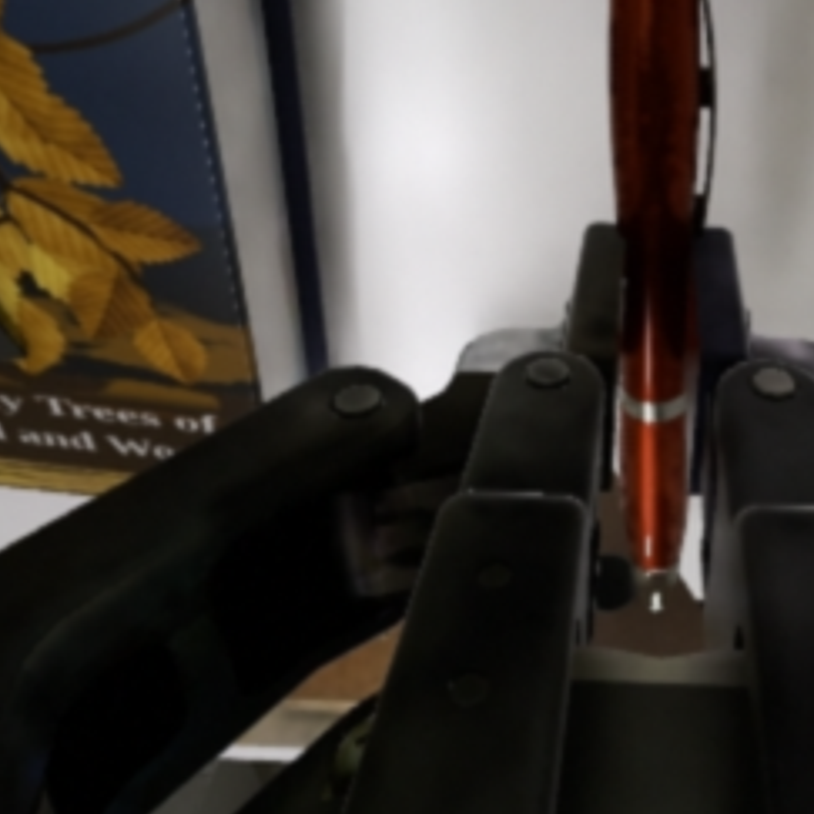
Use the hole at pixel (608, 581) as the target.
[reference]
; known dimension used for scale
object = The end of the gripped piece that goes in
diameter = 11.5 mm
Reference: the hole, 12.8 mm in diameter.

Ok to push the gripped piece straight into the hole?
No. Tilt the gripped piece's tail end 7° toward the viewer, pivoting on its leading end. Move the gripped piece 9.7 mm to the left and 10.2 mm away from the viewer. Then slide it straight in.
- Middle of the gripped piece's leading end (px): [655, 603]
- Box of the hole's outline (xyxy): [578, 555, 637, 609]
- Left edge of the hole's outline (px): [578, 582]
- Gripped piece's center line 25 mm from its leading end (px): [654, 514]
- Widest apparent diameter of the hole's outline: 59 px
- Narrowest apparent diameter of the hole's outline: 54 px
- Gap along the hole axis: 8.9 mm
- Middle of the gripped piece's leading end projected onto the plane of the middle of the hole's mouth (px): [654, 626]
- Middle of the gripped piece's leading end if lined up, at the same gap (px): [607, 557]
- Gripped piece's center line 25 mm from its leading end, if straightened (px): [656, 528]
